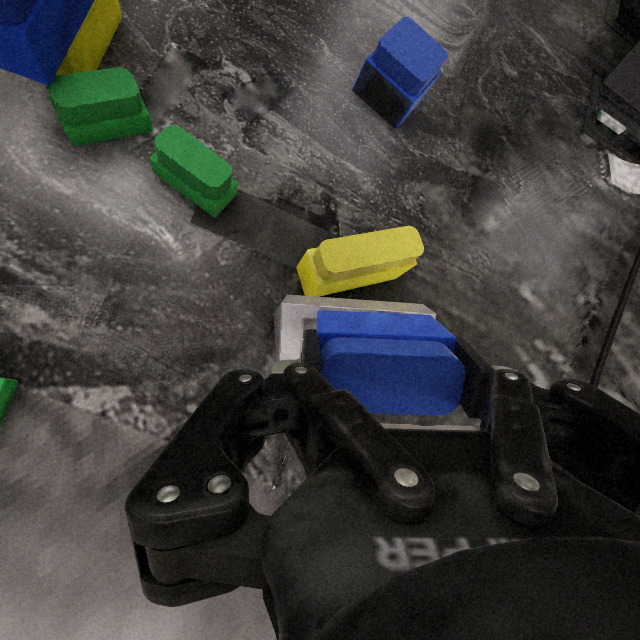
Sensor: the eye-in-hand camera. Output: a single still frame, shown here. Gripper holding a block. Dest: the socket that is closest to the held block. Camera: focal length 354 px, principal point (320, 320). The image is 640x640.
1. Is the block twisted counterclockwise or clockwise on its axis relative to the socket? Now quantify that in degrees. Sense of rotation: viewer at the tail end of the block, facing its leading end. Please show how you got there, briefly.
Across its leading end, its midline runs from (315, 337) to (427, 341)
Matched to the socket, that would run from (315, 335) to (427, 342)
So it's rolled about 1° counterclockwise
Final answer: counterclockwise, 1 degree
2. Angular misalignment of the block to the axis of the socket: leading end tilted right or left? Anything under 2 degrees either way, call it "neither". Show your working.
Leading end at (372, 339)
50 mm back along its center line: (389, 378)
If it were straight, that would be at (386, 372)
The difference has a component of 1.9 px right
At about 2.39 px/mm, that's 1.9 / 2.39 = 0.8 mm
Its tail end leans asin(0.8 / 50) = 1° that way, so its leading end points left
Final answer: neither
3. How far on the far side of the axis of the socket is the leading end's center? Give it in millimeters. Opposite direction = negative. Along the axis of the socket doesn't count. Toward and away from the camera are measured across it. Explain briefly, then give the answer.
Leading end at (372, 339), socket at (352, 347)
Gap along the axis ≈ 20.1 mm
Pushed straight in, it lands at (368, 330)
Its miss has a component of 12.2 px towards the camera
Scale that way ≈ 1.56 px/mm
Offset = 12.2 / 1.56 = 7.8 mm
Final answer: -7.8
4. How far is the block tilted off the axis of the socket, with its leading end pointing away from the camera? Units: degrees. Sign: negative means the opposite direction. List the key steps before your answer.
Leading end at (372, 339)
50 mm back along its center line: (389, 378)
If it were straight, that would be at (386, 372)
The difference has a component of 7.6 px away from the camera
At about 2.22 px/mm, that's 7.6 / 2.22 = 3.4 mm
Its tail end leans asin(3.4 / 50) = 4° that way, so its leading end points towards the camera
Final answer: -4
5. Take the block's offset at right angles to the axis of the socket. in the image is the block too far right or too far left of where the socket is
too far right
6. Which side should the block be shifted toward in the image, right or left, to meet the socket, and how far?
Left, 12.3 mm
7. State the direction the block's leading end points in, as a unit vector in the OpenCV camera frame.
[-0.01, -0.28, 0.96]
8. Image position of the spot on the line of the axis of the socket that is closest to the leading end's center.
(354, 358)
